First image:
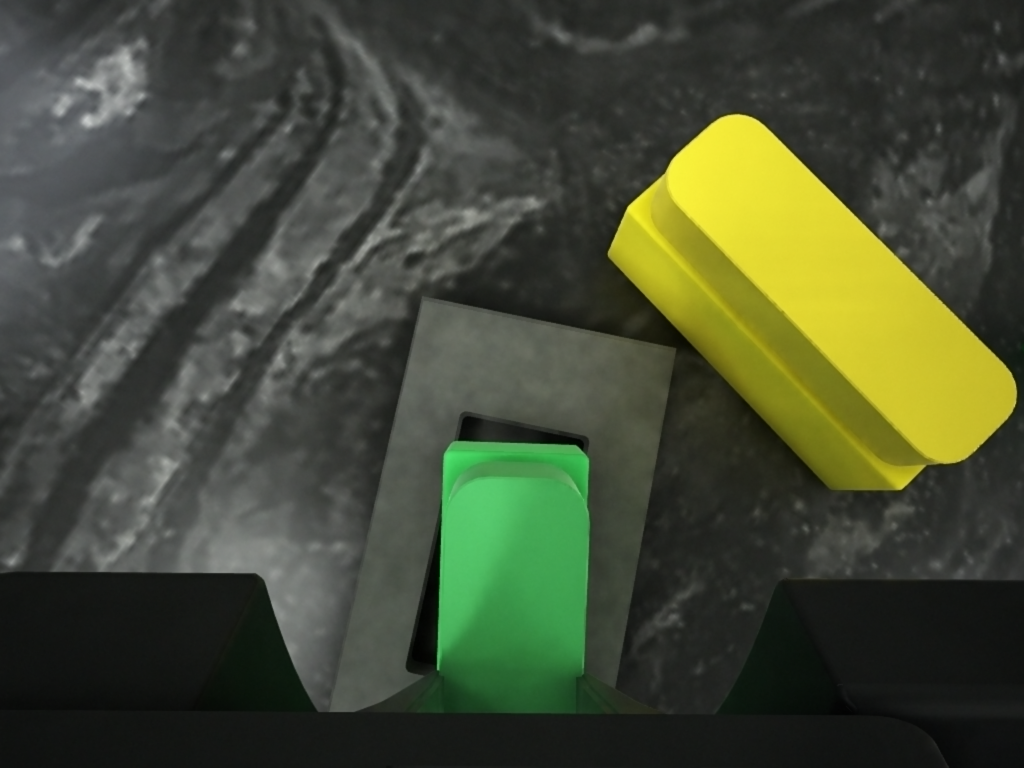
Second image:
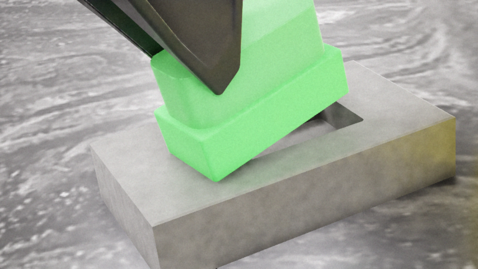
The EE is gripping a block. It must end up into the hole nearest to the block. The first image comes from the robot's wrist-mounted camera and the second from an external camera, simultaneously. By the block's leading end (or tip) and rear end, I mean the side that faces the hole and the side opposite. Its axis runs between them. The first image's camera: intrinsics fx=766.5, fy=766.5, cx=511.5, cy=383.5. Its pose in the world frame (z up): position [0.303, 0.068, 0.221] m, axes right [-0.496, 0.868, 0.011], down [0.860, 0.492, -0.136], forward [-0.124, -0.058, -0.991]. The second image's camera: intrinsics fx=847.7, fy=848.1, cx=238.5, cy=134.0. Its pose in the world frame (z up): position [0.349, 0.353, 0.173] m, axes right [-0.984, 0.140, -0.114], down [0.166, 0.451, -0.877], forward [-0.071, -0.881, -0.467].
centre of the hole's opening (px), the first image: (499, 551)
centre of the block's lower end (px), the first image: (510, 572)
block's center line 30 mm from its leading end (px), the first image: (512, 616)
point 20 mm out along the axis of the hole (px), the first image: (498, 558)
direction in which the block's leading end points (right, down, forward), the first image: [-0.02, -0.05, 1.00]
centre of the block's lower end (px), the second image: (259, 121)
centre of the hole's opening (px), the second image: (265, 129)
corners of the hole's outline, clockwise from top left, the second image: (168, 138), (318, 89), (365, 120), (204, 176)
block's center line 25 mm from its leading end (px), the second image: (242, 63)
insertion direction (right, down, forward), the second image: [0.11, 0.88, 0.47]
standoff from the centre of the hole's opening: 6 mm
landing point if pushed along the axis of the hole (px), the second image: (261, 136)
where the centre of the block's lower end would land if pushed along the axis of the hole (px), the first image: (510, 570)
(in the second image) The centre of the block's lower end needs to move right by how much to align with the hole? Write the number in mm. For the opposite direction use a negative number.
2
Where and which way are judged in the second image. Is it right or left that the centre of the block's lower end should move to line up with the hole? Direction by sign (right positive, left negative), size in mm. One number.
2
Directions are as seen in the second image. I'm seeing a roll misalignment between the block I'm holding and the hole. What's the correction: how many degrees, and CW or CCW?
10° CW
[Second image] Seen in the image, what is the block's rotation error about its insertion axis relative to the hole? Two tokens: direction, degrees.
anticlockwise 10
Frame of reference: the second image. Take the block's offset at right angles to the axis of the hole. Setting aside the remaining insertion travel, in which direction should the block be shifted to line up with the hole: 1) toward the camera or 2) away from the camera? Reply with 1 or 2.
2
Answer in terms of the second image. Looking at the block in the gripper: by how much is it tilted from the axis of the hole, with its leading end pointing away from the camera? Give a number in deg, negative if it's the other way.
7
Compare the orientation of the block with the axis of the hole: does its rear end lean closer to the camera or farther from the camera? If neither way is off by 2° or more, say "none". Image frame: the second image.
closer
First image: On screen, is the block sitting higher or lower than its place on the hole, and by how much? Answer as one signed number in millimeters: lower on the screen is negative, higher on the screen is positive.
-4 mm
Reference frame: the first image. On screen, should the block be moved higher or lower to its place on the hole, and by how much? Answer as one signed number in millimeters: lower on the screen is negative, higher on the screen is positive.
+4 mm
